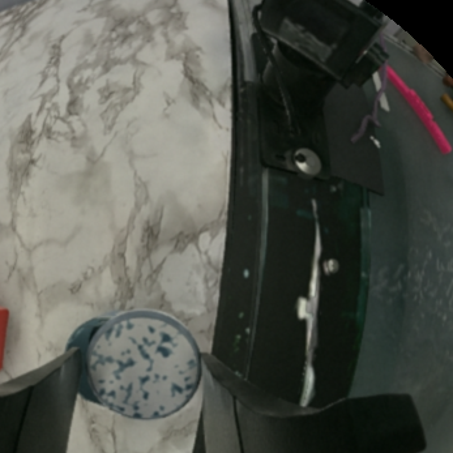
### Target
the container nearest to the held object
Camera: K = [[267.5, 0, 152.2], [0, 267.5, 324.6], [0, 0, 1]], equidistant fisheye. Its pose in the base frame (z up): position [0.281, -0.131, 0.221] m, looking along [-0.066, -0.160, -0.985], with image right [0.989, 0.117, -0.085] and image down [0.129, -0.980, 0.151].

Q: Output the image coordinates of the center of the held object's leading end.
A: (144, 364)
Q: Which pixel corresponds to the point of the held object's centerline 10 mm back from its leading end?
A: (143, 370)
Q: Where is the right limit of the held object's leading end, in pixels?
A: (200, 364)
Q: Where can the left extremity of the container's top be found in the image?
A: (62, 364)
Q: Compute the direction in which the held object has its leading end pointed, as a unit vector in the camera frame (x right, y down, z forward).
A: [0.03, -0.19, 0.98]
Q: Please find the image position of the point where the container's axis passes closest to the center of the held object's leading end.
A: (97, 374)
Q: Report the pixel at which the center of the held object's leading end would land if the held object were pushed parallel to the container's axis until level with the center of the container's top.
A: (146, 357)
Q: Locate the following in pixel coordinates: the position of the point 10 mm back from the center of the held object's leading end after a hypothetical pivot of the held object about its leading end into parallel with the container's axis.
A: (142, 369)
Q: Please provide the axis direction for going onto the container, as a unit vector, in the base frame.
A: [0.00, 0.00, -1.00]
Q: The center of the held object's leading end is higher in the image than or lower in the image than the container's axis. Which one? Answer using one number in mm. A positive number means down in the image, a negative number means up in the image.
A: -7.3
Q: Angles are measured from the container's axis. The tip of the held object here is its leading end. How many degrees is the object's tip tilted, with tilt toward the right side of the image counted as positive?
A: -3°
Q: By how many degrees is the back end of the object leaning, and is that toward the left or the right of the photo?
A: 3°, toward the right.
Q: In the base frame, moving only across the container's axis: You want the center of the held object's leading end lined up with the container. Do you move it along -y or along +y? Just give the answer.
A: -y
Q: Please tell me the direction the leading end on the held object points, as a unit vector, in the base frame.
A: [-0.06, 0.03, -1.00]
